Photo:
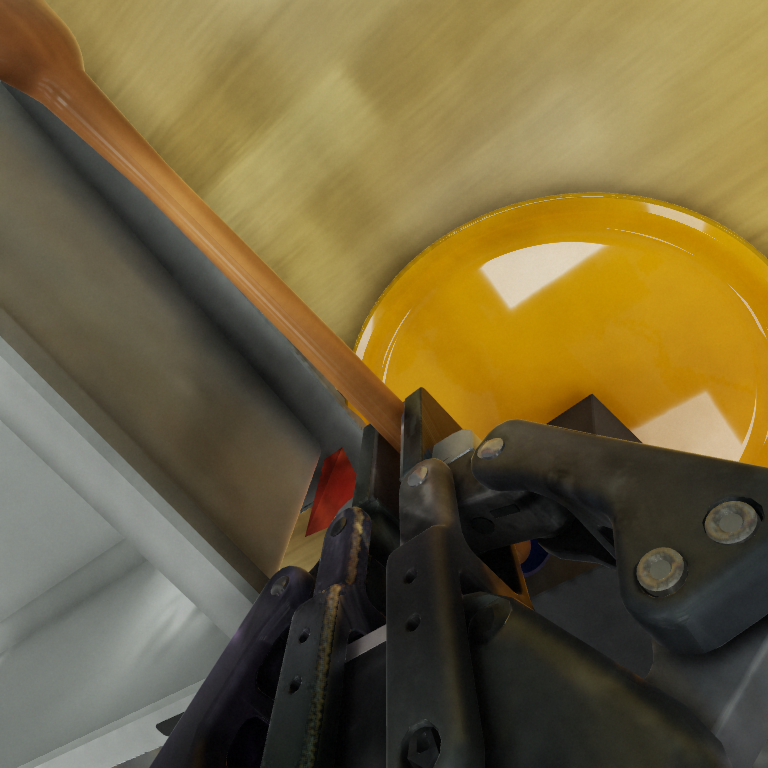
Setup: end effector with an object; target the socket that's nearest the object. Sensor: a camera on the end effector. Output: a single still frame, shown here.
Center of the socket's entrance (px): (532, 547)
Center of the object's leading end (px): (523, 553)
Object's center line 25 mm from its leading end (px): (474, 504)
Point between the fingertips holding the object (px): (415, 431)
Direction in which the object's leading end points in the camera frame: [0.65, 0.68, 0.34]
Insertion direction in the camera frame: [0.73, 0.66, 0.18]
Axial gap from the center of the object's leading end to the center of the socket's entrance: 3.4 mm
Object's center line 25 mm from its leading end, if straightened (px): (466, 503)
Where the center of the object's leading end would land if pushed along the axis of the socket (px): (530, 560)

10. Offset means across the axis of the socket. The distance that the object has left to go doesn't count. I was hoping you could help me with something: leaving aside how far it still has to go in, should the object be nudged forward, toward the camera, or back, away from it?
back

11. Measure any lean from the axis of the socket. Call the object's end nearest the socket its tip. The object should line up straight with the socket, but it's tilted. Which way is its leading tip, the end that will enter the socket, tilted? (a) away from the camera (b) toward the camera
a
